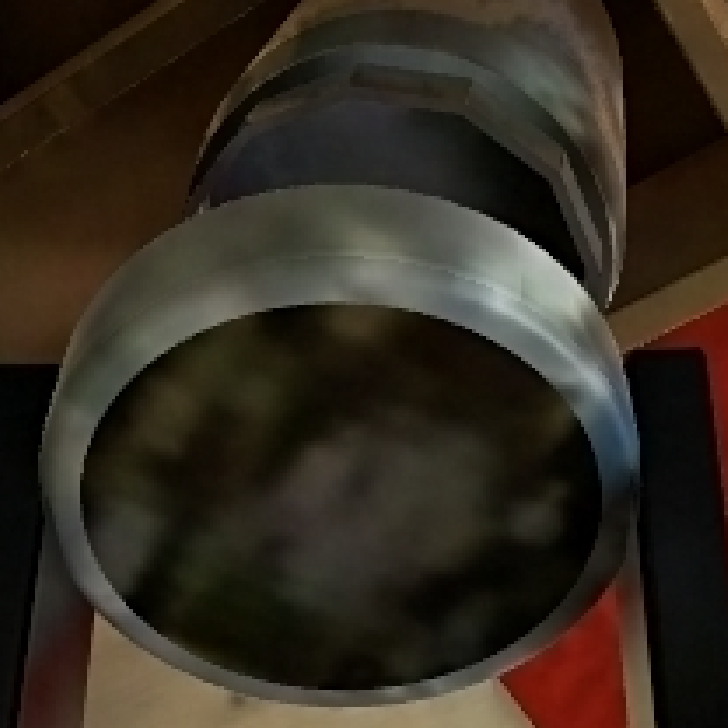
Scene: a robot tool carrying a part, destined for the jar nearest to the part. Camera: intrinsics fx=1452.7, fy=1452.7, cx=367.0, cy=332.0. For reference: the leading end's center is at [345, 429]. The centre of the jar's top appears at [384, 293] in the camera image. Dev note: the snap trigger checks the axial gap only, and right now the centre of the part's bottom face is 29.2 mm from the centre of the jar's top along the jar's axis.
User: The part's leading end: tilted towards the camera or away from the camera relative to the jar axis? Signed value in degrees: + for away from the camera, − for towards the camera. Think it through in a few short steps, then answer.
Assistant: Leading end at [345, 429]
10 mm back along its center line: [344, 501]
If it were straight, that would be at [327, 487]
The difference has a component of 10.9 px away from the camera
At about 9.16 px/mm, that's 10.9 / 9.16 = 1.2 mm
Its tail end leans asin(1.2 / 10) = 7° that way, so its leading end points towards the camera
Answer: -7
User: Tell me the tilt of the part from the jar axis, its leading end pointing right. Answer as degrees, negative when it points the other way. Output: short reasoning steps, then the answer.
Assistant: Leading end at [345, 429]
10 mm back along its center line: [344, 501]
If it were straight, that would be at [327, 487]
The difference has a component of 20.2 px right
At about 11.15 px/mm, that's 20.2 / 11.15 = 1.8 mm
Its tail end leans asin(1.8 / 10) = 10° that way, so its leading end points left
Answer: -10
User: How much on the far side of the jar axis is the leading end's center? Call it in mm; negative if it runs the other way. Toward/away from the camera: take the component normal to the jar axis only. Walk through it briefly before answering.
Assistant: Leading end at [345, 429], jar at [384, 293]
Gap along the axis ≈ 29.2 mm
Pushed straight on, it lands at [386, 295]
Its miss has a component of 1.6 px away from the camera
Scale that way ≈ 7.87 px/mm
Offset = 1.6 / 7.87 = 0.2 mm
Answer: 0.2
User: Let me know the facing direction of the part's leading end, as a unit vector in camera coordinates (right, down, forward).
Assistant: [0.00, -0.60, 0.80]
